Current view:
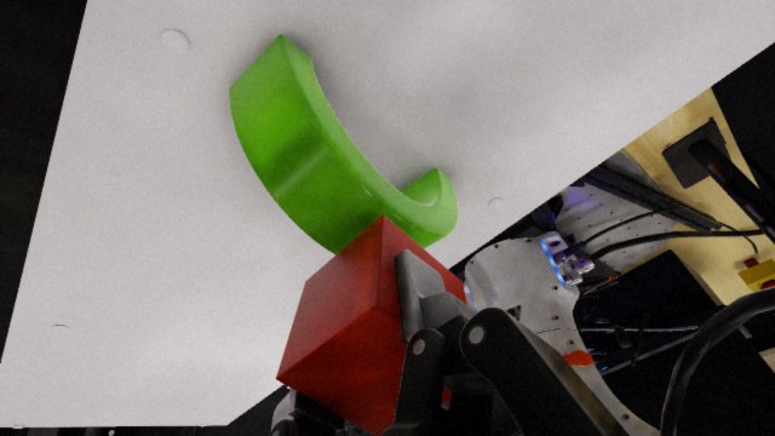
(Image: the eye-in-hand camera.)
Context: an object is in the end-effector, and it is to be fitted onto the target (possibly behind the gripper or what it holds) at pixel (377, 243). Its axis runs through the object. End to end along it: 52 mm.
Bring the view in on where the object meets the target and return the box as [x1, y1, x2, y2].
[270, 150, 540, 420]
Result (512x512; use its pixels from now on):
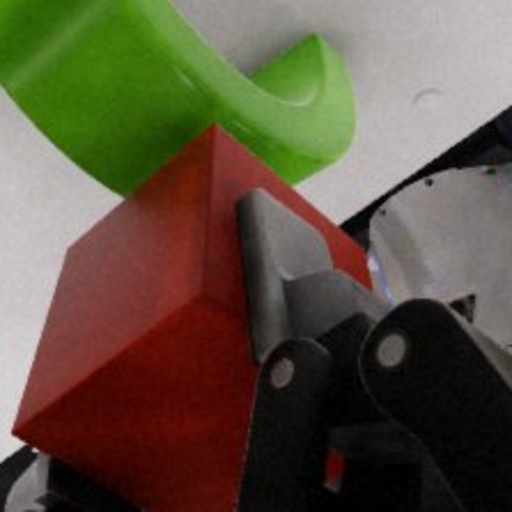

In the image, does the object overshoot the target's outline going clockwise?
No.

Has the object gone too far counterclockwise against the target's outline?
Yes

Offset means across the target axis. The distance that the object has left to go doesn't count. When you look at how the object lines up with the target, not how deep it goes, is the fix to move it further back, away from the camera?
No

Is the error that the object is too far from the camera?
Yes

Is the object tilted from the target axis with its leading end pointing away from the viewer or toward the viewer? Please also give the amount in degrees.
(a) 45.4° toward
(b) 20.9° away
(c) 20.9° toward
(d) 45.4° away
b

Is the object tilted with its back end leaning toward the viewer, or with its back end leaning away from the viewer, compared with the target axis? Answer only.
Toward
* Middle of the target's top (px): x=203, y=176
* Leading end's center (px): x=215, y=248
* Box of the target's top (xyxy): [111, 116, 294, 226]
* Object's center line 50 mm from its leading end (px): x=209, y=431
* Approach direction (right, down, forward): [-0.16, -0.78, 0.61]
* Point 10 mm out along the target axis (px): x=209, y=210
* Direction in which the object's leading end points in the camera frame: [0.02, -0.53, 0.85]
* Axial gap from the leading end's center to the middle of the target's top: 20 mm
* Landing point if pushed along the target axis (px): x=203, y=181
